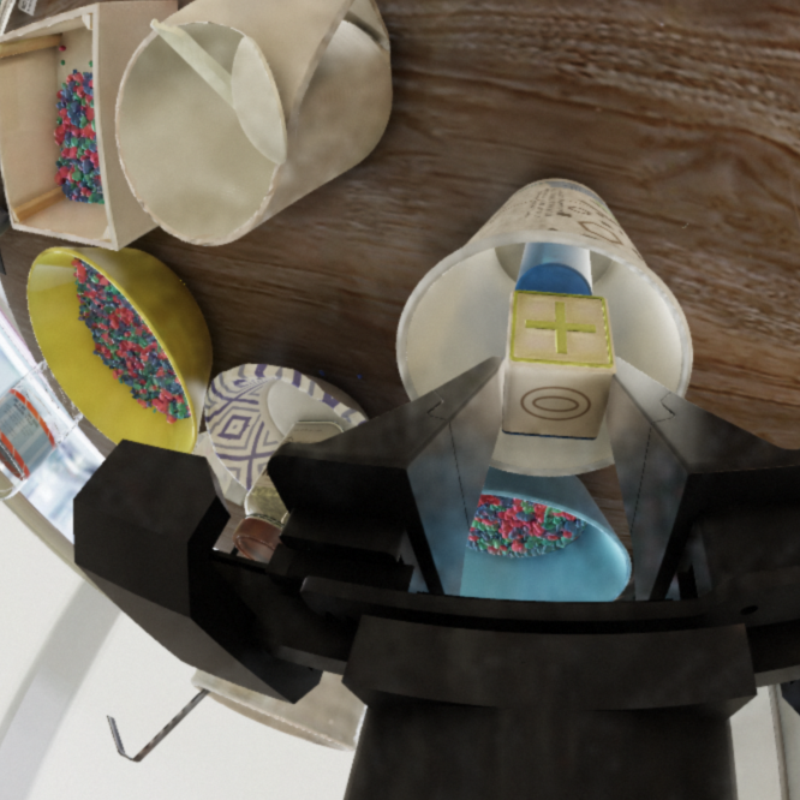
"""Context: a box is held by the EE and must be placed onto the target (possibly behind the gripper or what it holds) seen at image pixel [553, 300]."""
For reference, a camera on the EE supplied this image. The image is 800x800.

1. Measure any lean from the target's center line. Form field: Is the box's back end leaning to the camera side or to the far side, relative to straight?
The back end leans 10° to the far side.
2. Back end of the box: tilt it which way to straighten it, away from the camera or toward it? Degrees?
Toward the camera, 10°
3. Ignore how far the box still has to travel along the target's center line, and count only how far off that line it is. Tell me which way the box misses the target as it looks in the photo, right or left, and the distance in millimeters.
Right, 1 millimeter
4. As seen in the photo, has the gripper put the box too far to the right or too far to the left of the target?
It has put it too far to the right.
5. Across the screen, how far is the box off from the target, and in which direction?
1 mm to the right
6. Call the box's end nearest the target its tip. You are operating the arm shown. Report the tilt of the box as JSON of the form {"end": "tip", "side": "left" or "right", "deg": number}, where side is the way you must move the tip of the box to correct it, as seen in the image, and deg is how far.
{"end": "tip", "side": "right", "deg": 2}
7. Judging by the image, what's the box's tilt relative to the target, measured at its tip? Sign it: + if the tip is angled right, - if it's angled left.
-2°
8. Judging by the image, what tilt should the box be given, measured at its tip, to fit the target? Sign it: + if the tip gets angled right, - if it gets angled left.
2°
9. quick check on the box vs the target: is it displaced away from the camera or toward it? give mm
toward the camera, 5 mm
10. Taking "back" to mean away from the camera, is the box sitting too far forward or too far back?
too far forward
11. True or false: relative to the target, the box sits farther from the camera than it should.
False
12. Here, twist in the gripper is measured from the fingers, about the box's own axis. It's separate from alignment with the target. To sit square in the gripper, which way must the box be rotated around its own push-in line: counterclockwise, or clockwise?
It must be rotated counterclockwise, by 7 degrees.
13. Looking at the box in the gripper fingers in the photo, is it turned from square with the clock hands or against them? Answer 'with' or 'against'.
with
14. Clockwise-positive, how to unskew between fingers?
-7°
